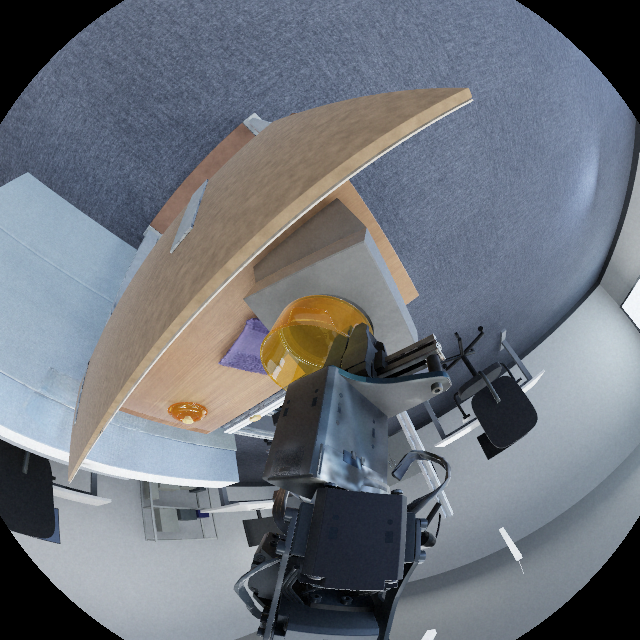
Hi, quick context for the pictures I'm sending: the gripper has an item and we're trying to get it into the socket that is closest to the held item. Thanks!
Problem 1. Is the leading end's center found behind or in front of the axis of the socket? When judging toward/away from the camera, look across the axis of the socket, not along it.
in front
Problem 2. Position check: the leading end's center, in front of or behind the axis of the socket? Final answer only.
in front
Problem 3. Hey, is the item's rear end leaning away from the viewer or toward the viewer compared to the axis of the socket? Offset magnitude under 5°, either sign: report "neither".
neither
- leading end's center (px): (325, 335)
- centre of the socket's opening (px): (330, 331)
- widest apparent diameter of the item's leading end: 95 px
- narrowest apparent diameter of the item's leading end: 72 px
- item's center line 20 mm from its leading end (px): (319, 351)
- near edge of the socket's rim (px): (340, 296)
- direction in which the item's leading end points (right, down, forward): [0.21, -0.59, 0.78]
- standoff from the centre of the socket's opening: 26.8 mm
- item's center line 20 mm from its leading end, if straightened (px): (319, 352)
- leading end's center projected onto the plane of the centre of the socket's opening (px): (330, 315)
